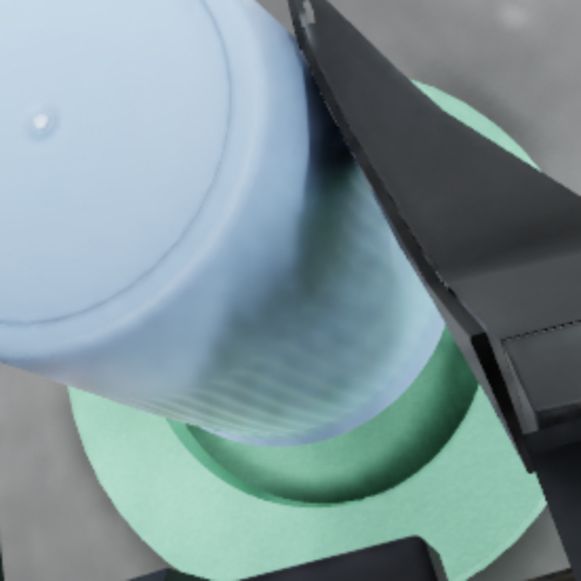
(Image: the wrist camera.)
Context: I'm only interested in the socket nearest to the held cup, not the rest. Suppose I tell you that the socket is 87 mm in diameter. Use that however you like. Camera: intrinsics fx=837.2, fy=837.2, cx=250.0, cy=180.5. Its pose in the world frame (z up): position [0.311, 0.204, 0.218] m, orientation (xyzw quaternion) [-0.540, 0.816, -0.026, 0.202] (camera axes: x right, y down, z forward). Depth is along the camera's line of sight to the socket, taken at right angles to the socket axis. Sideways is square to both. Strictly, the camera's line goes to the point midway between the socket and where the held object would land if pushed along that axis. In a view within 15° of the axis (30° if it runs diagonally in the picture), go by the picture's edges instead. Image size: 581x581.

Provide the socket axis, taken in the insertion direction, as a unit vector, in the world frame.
[0.00, 0.00, -1.00]

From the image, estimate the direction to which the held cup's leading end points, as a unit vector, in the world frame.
[0.01, 0.00, -1.00]

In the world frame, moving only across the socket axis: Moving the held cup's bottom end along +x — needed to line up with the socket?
No

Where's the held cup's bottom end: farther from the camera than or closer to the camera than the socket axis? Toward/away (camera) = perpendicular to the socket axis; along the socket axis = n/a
Farther

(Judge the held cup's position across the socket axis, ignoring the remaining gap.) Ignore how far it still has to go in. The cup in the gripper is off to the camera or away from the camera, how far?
Away from the camera, 9.8 mm.

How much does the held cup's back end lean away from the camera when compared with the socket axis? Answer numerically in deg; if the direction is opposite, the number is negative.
0

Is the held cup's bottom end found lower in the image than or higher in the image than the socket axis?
Higher

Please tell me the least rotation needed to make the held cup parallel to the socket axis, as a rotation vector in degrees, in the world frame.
[0, 0, 0]

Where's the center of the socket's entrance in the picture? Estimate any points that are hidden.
(305, 319)

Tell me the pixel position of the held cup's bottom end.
(276, 262)

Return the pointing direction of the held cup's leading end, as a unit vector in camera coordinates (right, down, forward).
[0.30, 0.26, 0.92]

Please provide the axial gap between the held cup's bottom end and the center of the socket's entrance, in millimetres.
11.0
